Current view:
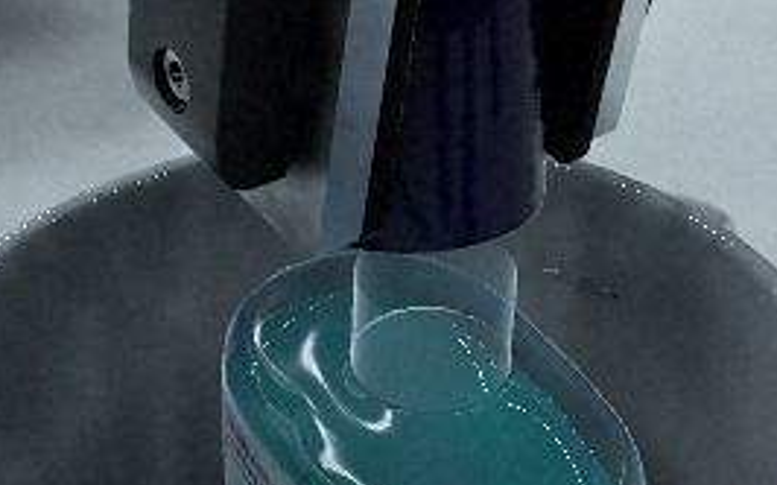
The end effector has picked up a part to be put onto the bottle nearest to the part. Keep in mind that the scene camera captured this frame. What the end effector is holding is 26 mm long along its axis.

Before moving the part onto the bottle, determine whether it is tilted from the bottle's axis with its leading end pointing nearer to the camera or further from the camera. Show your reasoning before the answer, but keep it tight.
Leading end at [422, 197]
10 mm back along its center line: [416, 94]
If it were straight, that would be at [426, 100]
The difference has a component of 6.6 px further from the camera
At about 5.39 px/mm, that's 6.6 / 5.39 = 1.2 mm
Its back end leans asin(1.2 / 10) = 7° that way, so its leading end points nearer to the camera
=> nearer

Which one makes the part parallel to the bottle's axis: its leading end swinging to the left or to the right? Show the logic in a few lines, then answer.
Leading end at [422, 197]
10 mm back along its center line: [416, 94]
If it were straight, that would be at [426, 100]
The difference has a component of 10.4 px to the left
At about 11.36 px/mm, that's 10.4 / 11.36 = 0.9 mm
Its back end leans asin(0.9 / 10) = 5° that way, so its leading end points to the right
=> left

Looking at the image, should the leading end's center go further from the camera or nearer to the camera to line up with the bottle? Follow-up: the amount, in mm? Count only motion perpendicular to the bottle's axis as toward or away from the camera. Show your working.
Leading end at [422, 197], bottle at [435, 356]
Gap along the axis ≈ 17.1 mm
Pushed straight on, it lands at [415, 350]
Its miss has a component of 5.5 px further from the camera
Scale that way ≈ 6.75 px/mm
Offset = 5.5 / 6.75 = 0.8 mm
=> 0.8 mm nearer

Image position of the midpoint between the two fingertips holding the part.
[402, 140]

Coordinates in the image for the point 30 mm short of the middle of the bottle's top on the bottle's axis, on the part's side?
[449, 76]

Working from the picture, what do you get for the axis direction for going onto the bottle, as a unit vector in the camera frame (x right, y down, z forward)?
[-0.06, 0.91, 0.40]

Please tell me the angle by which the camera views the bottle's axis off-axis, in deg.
51

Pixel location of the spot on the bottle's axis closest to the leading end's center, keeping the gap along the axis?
[442, 203]
